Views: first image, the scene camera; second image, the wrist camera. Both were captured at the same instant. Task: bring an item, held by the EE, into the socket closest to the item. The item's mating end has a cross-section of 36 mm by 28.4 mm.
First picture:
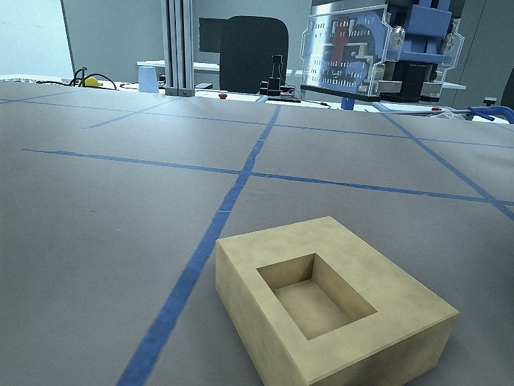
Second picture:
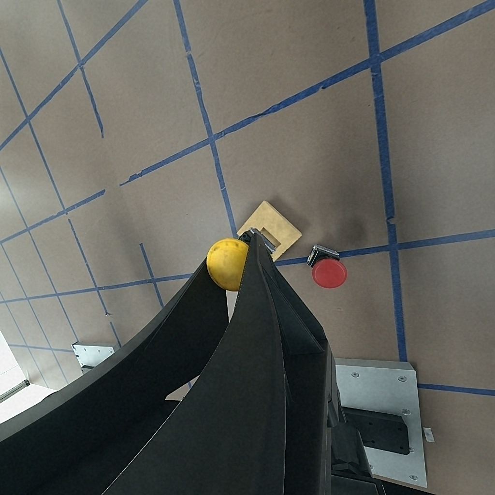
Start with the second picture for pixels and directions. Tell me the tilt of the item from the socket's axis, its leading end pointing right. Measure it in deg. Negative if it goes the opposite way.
0
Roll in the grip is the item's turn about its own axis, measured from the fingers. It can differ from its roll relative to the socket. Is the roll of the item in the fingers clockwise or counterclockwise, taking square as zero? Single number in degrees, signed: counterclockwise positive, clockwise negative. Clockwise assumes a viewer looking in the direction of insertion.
25
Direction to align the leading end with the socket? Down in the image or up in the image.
down
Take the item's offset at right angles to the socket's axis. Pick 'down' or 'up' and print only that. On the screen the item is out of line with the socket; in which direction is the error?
up
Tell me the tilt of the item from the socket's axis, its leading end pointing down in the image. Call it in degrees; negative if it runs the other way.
1
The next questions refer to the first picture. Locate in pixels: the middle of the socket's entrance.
(312, 288)
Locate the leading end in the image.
(364, 95)
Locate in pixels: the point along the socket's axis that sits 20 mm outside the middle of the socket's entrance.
(319, 246)
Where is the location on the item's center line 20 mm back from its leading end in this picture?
(378, 24)
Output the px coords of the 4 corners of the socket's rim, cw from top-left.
(255, 268), (315, 252), (378, 311), (307, 340)
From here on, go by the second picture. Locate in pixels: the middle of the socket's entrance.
(265, 242)
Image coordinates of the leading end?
(257, 246)
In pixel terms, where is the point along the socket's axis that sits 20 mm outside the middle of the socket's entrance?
(263, 244)
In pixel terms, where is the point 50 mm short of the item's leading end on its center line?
(243, 256)
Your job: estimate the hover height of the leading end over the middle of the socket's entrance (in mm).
73.3 mm
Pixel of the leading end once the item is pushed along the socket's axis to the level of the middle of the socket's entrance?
(268, 236)
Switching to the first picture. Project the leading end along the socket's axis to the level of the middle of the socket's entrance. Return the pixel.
(328, 277)
